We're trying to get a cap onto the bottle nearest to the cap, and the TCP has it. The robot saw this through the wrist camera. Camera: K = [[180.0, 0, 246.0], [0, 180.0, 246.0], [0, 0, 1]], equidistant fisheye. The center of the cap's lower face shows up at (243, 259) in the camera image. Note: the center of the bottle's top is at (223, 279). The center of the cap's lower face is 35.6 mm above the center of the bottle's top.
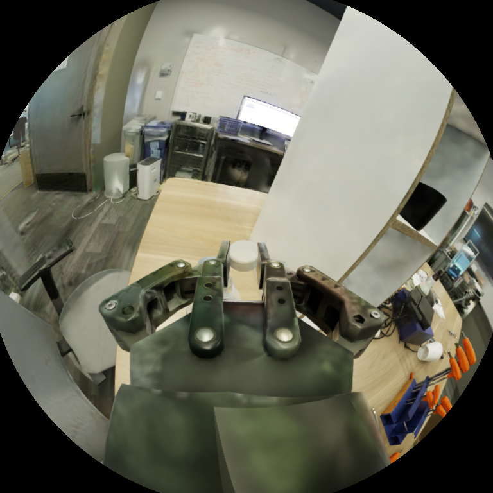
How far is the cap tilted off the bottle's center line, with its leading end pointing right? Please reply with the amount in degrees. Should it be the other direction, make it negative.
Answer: 14
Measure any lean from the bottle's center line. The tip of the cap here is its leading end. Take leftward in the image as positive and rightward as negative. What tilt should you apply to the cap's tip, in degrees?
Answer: 14°
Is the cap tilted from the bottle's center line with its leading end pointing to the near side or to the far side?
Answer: Far side
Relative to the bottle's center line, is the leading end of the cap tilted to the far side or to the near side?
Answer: Far side
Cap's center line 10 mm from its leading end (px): (243, 251)
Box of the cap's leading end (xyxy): [228, 248, 258, 271]
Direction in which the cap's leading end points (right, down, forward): [-0.05, 0.71, 0.70]
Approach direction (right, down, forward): [-0.30, 0.71, 0.63]
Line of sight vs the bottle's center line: 38°
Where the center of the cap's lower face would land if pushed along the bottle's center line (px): (232, 284)
